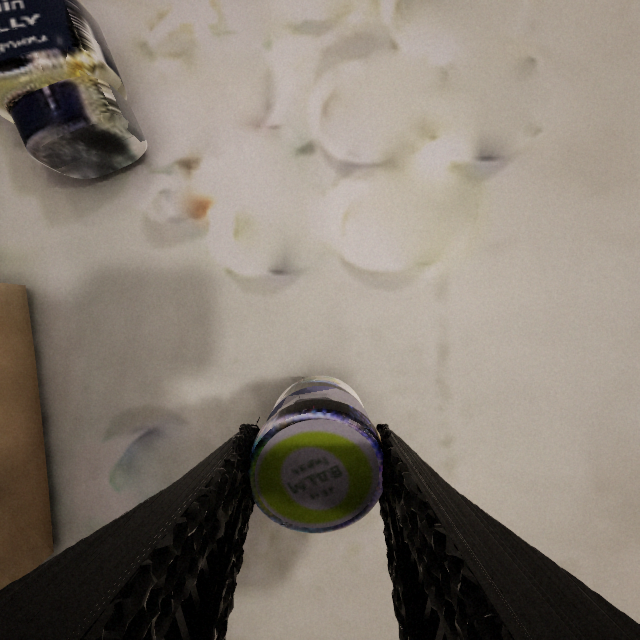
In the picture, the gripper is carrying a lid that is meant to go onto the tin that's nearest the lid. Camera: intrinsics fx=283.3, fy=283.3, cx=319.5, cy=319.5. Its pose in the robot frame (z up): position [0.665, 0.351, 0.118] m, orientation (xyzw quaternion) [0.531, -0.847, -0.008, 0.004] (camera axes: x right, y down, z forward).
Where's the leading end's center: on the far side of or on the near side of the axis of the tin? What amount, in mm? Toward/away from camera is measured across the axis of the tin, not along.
Far side, 0.3 mm
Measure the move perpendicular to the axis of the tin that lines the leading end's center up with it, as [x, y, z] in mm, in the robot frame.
[0.3, 0.0, 0.0]
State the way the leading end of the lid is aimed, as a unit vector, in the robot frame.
[0.16, -0.10, -0.98]
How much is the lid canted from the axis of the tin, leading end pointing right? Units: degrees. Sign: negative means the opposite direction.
+0.6
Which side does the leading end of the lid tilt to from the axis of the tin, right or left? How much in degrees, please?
Right, 0.6°
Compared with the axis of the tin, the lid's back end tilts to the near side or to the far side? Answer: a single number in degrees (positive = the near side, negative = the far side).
-11.0
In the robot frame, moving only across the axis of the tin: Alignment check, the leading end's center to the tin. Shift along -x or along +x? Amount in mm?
+x, 0.3 mm
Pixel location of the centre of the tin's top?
(316, 450)
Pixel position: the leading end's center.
(316, 460)
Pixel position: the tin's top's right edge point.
(370, 451)
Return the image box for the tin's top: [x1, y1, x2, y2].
[263, 397, 369, 502]
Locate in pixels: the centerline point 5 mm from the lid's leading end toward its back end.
(316, 472)
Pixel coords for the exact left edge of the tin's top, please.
(262, 448)
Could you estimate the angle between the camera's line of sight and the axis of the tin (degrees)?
25.7°
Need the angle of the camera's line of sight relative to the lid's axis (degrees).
38.3°
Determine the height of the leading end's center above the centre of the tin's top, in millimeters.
5.9 mm
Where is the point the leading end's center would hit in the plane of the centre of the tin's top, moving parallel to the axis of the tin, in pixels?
(317, 451)
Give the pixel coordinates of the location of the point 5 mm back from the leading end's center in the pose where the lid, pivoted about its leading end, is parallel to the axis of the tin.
(316, 469)
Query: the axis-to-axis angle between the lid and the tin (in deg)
11.0°
